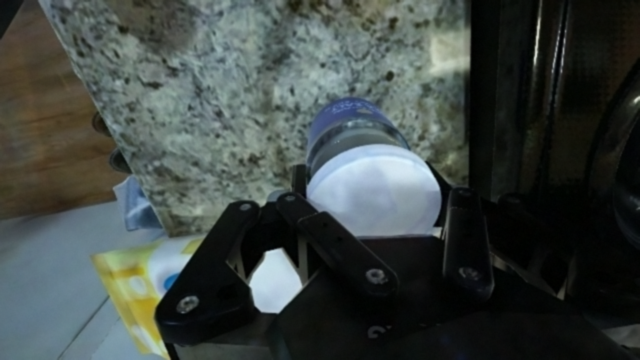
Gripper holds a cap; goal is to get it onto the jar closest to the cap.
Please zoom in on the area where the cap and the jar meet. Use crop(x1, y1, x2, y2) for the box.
crop(250, 110, 450, 310)
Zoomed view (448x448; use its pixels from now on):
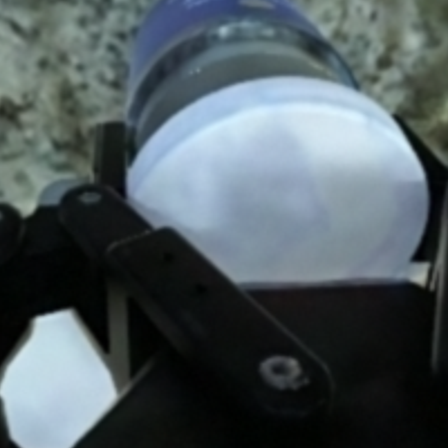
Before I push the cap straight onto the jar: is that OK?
Not yet. Swing the cap's back end 9 deg to the near side, pivoting on its leading end. Move the cap 2.9 mm to the near side. Then slide it straight on.
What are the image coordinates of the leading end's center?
(265,205)
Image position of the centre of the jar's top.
(251,166)
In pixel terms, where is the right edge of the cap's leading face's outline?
(412,161)
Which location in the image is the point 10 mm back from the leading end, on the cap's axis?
(274,235)
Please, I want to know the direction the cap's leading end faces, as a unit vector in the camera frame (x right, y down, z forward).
[-0.05, -0.56, 0.82]
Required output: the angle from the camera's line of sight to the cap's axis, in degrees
41 deg
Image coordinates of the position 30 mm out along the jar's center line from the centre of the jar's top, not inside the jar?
(273,231)
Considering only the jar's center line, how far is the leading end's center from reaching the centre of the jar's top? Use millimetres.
14.8 mm
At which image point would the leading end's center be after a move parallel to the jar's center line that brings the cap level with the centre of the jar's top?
(255,175)
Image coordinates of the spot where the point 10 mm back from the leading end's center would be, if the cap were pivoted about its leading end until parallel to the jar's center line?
(273,229)
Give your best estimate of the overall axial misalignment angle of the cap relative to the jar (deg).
9 deg
